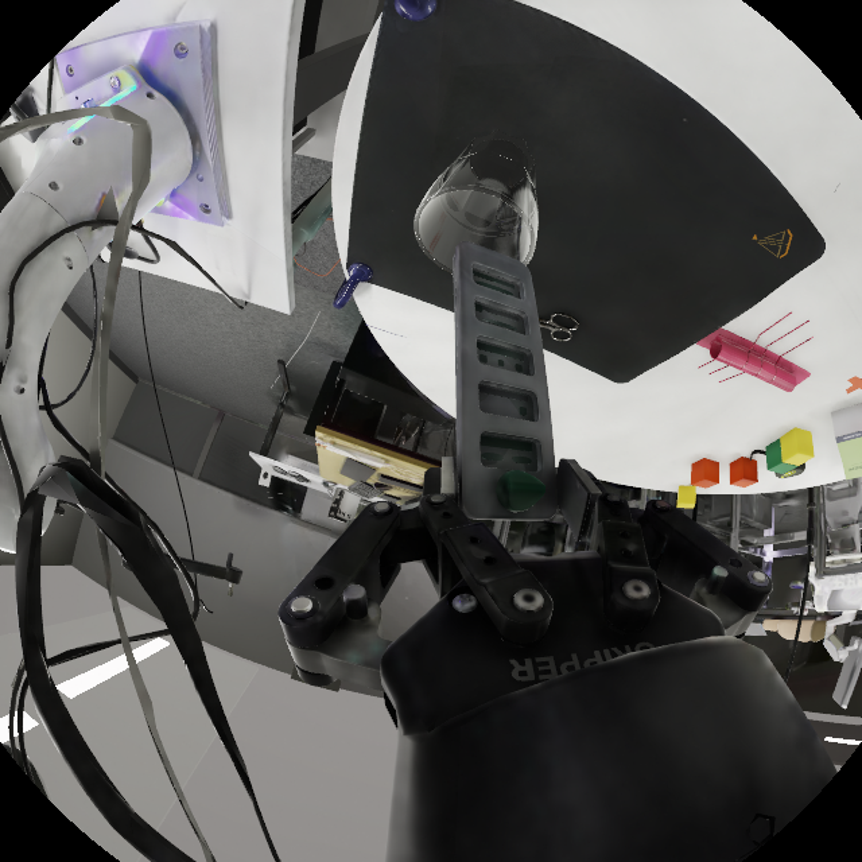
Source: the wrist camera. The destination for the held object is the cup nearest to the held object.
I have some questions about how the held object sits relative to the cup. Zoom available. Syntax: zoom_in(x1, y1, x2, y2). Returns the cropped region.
zoom_in(200, 60, 670, 530)
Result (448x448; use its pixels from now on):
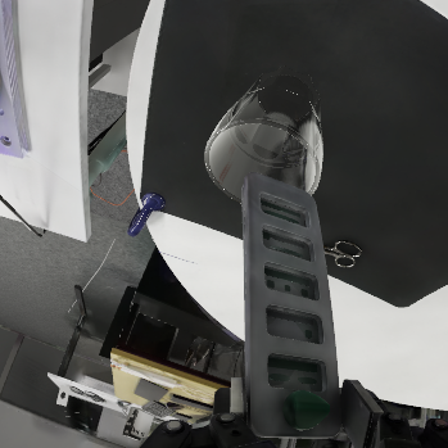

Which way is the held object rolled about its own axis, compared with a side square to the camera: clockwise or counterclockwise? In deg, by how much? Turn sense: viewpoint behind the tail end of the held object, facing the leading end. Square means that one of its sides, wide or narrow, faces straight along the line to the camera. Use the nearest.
36 degrees clockwise

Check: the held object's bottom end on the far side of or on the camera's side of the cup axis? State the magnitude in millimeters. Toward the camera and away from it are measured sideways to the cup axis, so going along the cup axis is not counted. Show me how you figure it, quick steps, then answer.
Leading end at [280, 183], cup at [260, 168]
Gap along the axis ≈ 14.7 mm
Pushed straight in, it lands at [283, 169]
Its miss has a component of 5.4 px towards the camera
Scale that way ≈ 1.14 px/mm
Offset = 5.4 / 1.14 = 4.7 mm
Answer: 4.7 mm to the camera's side

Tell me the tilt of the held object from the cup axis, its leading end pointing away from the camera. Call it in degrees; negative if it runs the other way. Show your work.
Leading end at [280, 183]
50 mm back along its center line: [287, 247]
If it were straight, that would be at [266, 242]
The difference has a component of 0.9 px away from the camera
At about 1.16 px/mm, that's 0.9 / 1.16 = 0.8 mm
Its tail end leans asin(0.8 / 50) = 1° that way, so its leading end points towards the camera
Answer: -1

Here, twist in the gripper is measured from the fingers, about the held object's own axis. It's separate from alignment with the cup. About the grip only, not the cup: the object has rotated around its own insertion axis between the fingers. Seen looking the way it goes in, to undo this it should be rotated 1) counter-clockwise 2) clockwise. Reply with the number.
1

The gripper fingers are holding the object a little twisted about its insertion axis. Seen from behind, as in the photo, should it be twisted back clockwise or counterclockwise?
Counterclockwise

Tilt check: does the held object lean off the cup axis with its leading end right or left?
left
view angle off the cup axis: 40 degrees
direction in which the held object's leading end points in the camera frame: [0.01, -0.95, 0.31]
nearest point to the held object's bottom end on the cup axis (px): [256, 182]
